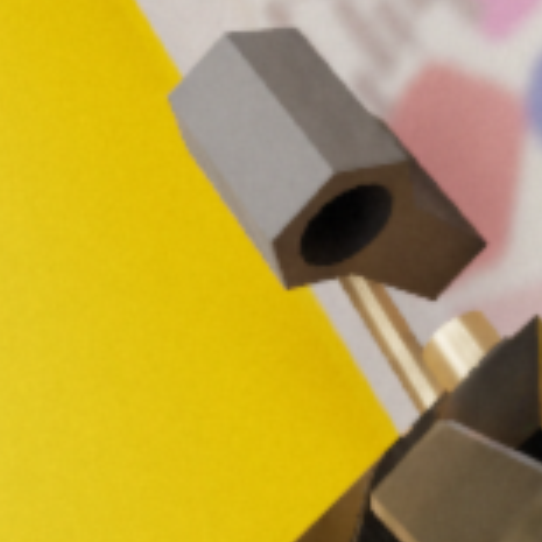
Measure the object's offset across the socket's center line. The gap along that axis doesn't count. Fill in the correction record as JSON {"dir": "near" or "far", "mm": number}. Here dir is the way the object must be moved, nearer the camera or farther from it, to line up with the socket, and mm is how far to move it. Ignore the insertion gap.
{"dir": "near", "mm": 8}
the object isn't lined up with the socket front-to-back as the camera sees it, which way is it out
back, away from the camera
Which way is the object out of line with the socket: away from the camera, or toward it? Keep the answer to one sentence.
It is out of line away from the camera.
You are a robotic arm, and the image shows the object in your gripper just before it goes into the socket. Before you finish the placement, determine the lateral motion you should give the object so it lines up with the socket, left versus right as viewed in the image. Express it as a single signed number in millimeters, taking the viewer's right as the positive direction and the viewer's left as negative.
-2 mm
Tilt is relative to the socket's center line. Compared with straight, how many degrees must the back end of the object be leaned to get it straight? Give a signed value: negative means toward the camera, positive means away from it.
-5.5°
